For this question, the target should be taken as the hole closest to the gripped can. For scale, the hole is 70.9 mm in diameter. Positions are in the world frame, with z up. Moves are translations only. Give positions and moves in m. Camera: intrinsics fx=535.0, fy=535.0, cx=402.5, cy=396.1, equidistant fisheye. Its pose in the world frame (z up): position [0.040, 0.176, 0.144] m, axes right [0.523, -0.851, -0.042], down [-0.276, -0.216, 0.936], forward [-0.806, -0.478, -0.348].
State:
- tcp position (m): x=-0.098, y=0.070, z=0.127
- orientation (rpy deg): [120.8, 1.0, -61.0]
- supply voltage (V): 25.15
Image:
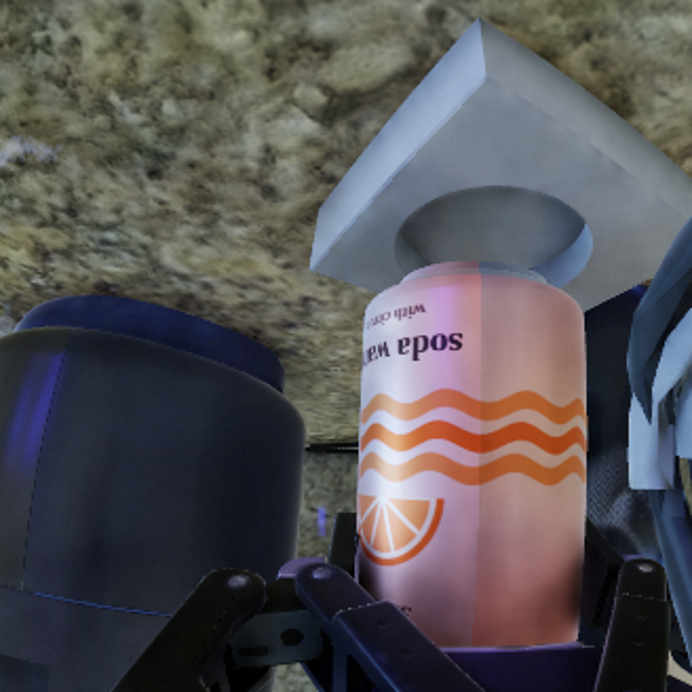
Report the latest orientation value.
[120.8, 1.0, -61.0]
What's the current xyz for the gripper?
x=-0.098, y=0.070, z=0.127
